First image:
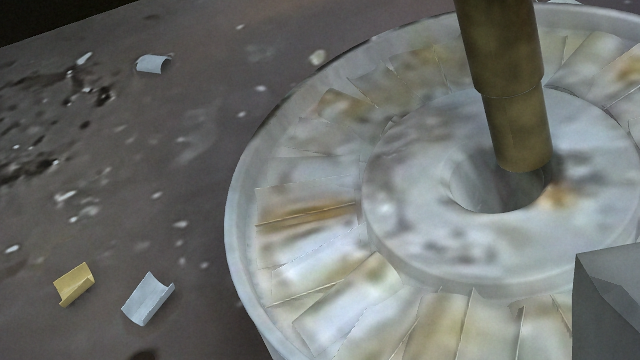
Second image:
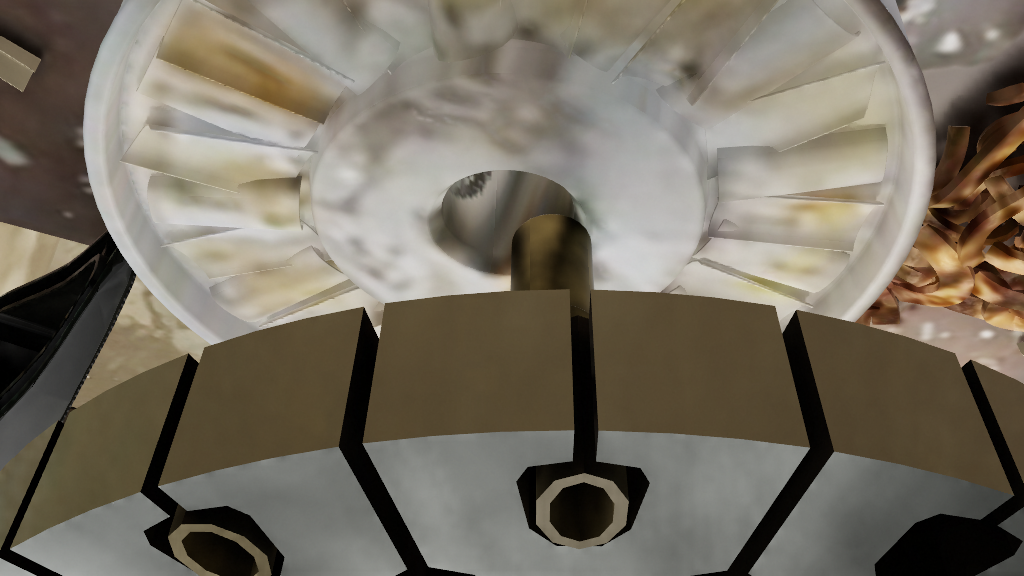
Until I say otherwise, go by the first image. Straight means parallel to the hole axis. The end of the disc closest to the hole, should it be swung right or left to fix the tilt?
It should be swung left.
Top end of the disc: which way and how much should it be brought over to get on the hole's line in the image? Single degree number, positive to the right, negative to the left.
6°
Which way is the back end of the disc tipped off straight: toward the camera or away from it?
The back end is tipped away from the camera.
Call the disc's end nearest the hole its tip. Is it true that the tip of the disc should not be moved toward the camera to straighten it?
Yes
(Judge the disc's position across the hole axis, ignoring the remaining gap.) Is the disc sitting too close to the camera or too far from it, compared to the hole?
Too far
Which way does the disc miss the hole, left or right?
right
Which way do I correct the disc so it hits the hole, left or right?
left
